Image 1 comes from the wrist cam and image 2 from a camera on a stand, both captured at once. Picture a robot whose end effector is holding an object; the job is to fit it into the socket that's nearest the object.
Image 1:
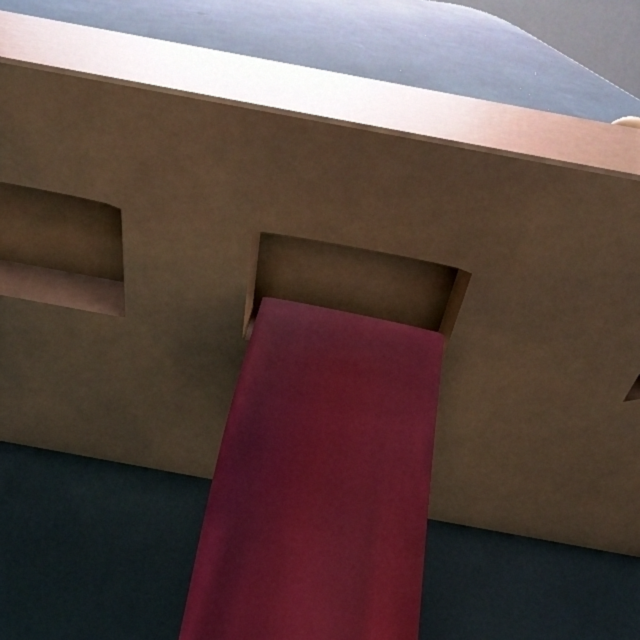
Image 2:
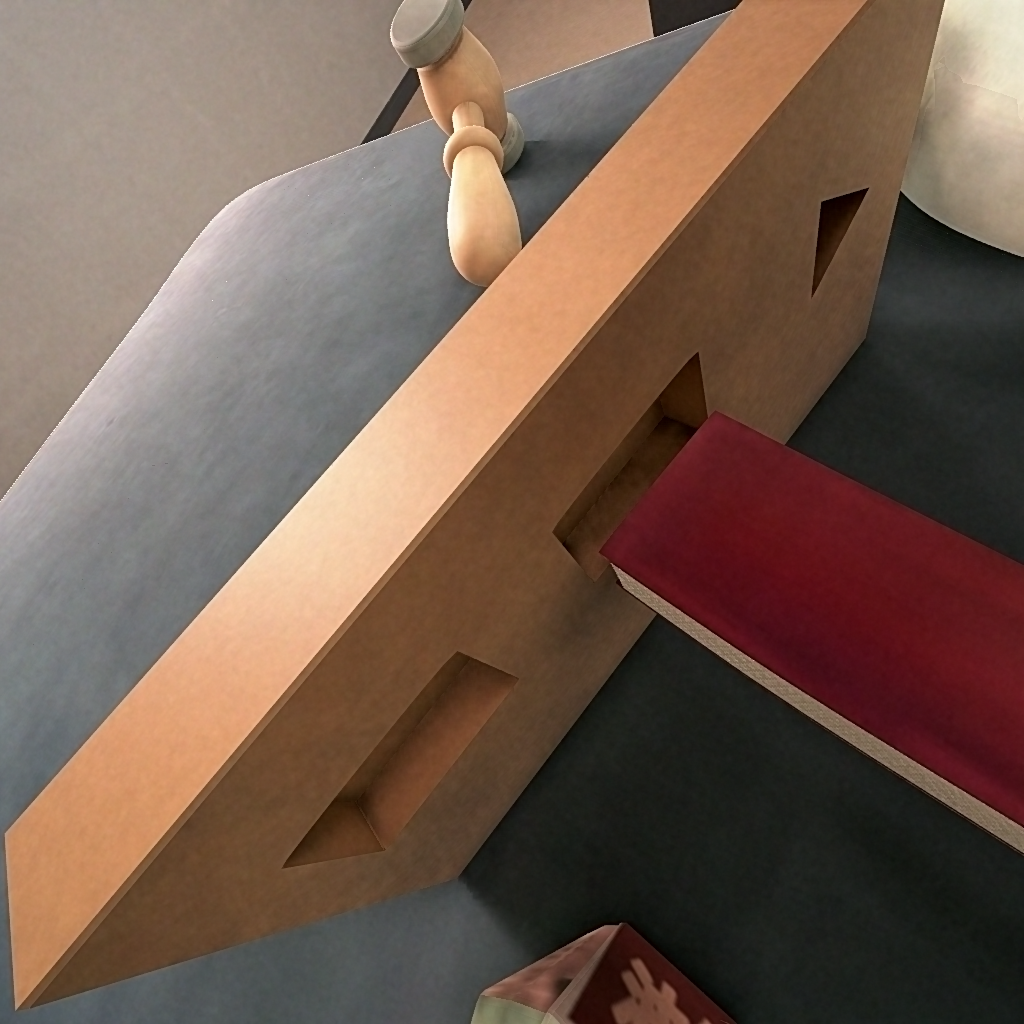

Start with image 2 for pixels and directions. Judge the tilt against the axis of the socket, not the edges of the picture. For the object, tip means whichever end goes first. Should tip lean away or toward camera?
away
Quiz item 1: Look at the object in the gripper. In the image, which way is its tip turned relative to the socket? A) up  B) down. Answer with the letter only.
A
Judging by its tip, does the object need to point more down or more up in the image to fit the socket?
down
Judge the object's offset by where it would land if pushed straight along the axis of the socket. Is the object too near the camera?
No
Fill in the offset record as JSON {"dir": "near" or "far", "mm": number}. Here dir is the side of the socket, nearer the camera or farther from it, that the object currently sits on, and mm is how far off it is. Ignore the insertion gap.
{"dir": "far", "mm": 8.3}
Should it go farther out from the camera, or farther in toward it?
Farther in toward the camera, 8.3 mm.
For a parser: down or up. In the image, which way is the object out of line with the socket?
down
